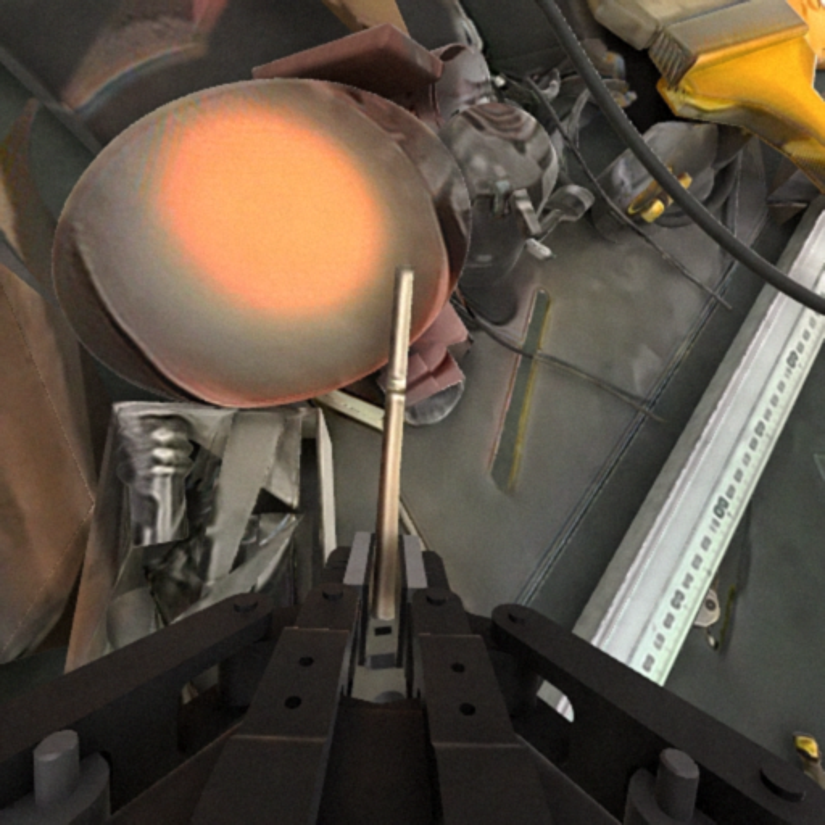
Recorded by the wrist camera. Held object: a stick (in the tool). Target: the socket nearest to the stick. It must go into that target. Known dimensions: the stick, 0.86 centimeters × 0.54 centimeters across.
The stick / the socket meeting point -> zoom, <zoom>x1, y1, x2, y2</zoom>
<zoom>290, 530, 490, 730</zoom>
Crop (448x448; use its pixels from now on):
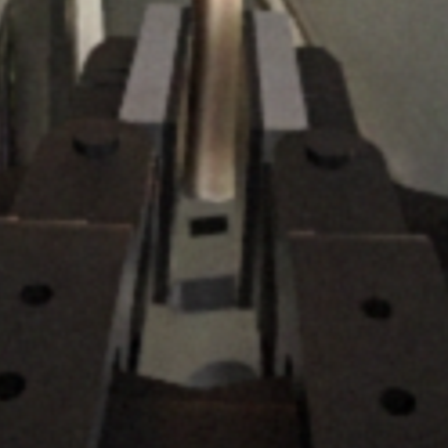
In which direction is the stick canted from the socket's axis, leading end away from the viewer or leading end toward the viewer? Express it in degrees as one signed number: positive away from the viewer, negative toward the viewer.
+1
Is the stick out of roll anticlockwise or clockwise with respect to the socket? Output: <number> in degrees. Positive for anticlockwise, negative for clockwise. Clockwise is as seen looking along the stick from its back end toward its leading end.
-1
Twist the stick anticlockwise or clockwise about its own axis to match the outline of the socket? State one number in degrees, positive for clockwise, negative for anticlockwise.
-1
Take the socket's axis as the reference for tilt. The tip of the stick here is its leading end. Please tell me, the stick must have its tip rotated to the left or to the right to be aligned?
To the right.
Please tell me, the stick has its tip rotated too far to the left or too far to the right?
Too far to the left.
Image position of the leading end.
(207, 194)
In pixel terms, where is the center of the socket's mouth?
(215, 293)
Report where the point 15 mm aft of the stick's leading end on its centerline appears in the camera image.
(213, 92)
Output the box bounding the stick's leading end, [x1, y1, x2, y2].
[177, 185, 236, 203]
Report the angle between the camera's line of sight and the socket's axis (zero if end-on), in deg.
61°
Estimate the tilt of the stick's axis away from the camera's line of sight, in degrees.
65°
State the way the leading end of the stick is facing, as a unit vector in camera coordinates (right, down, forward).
[-0.06, 1.00, 0.01]
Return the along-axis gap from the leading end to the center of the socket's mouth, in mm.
15.7 mm
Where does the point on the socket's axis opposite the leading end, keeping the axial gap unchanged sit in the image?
(208, 188)
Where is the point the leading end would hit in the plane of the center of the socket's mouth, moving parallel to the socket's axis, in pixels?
(214, 300)
